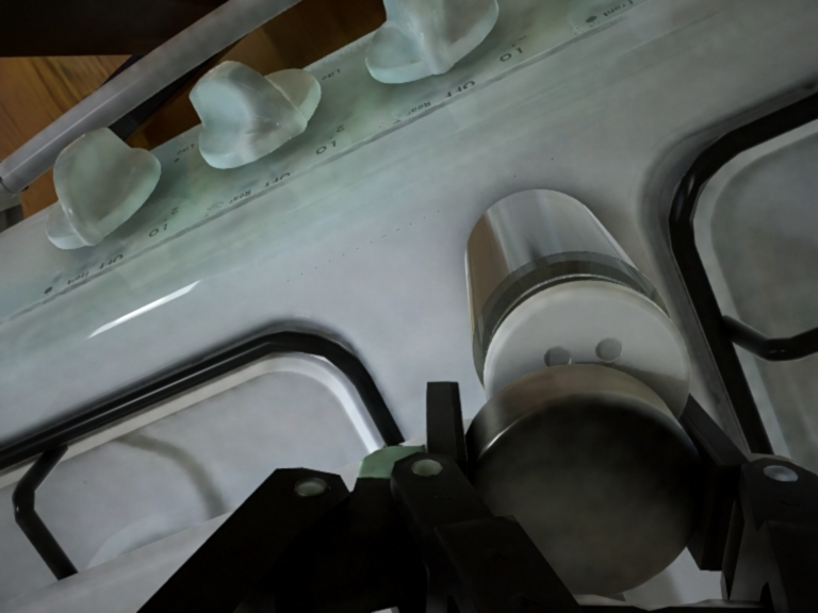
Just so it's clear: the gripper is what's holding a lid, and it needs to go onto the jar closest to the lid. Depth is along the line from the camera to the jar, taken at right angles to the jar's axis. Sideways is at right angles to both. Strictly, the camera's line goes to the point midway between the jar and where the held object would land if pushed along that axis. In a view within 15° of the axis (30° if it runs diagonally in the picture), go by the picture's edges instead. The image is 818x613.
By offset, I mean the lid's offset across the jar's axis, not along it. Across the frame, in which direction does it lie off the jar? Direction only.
left
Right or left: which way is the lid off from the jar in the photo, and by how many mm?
Left, 8.1 mm
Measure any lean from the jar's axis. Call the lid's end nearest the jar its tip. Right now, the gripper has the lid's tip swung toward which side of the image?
Left
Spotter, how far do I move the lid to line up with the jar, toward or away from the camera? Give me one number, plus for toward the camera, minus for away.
+14.0 mm
